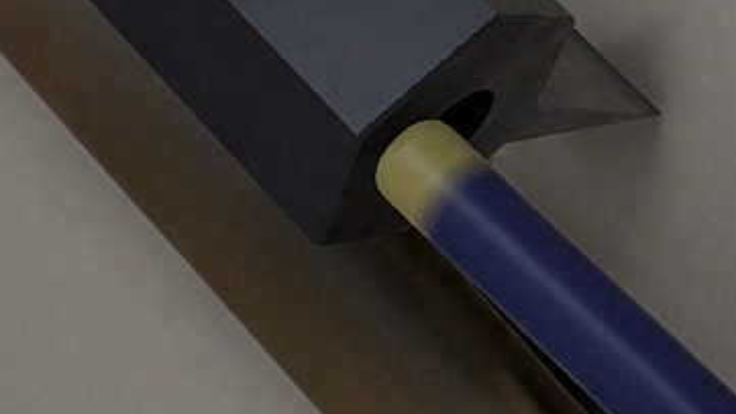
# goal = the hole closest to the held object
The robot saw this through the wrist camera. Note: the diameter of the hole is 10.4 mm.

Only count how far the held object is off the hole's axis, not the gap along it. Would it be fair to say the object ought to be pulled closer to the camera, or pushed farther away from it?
pushed
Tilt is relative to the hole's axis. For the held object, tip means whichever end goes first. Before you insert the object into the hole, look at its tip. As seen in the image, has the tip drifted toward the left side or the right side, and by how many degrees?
The left side, 2.6 degrees
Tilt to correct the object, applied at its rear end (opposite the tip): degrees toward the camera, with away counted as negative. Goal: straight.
-5.5°
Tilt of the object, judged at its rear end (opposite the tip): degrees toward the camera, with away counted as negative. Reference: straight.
5.5°
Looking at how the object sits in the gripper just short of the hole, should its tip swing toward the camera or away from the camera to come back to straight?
Its tip should swing 5.5° toward the camera.
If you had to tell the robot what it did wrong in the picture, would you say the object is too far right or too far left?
I'd say it's too far left.
